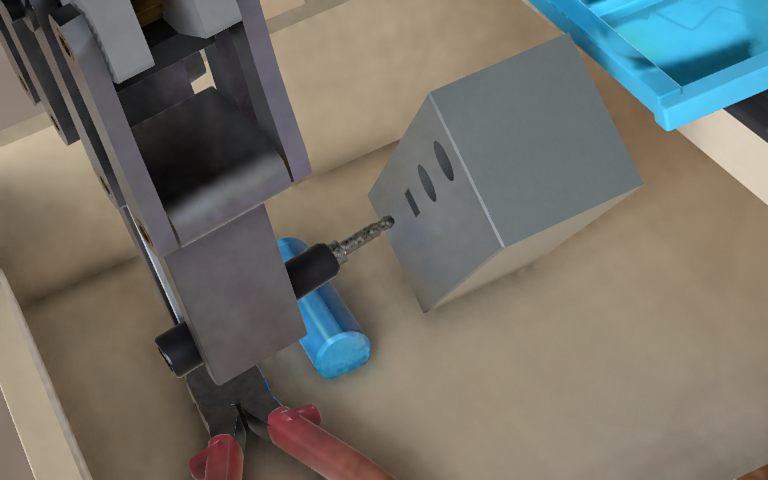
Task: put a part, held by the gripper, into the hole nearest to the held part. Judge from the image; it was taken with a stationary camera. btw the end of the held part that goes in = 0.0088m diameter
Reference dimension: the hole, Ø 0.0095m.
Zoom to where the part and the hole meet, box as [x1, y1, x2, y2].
[270, 60, 490, 280]
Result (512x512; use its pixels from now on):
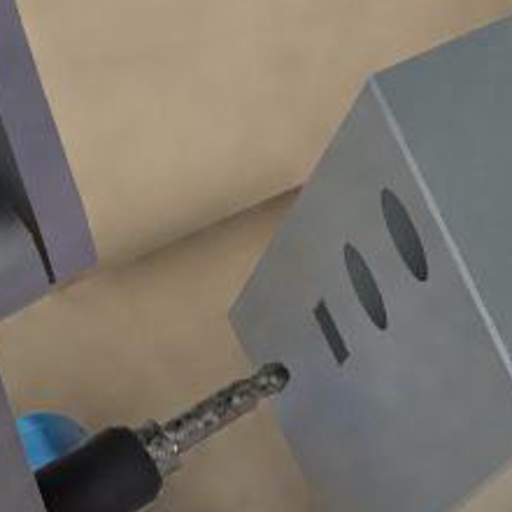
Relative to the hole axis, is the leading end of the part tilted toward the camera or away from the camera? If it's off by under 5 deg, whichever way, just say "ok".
ok
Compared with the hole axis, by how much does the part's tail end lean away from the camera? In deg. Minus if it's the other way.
-2
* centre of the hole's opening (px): (365, 286)
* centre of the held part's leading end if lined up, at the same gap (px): (275, 326)
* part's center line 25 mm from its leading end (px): (76, 498)
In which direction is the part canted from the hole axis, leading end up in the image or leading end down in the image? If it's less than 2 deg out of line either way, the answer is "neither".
up
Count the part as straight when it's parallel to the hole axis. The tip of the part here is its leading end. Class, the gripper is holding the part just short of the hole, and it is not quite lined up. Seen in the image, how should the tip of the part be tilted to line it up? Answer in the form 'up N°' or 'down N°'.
down 7°
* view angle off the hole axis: 76 deg
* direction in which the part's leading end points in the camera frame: [0.83, -0.51, 0.22]
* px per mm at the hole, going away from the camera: 2.4
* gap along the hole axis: 10 mm
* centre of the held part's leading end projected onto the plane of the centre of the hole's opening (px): (374, 329)
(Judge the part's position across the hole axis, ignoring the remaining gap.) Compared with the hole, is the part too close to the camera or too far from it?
Too far
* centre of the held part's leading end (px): (286, 368)
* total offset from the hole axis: 6 mm
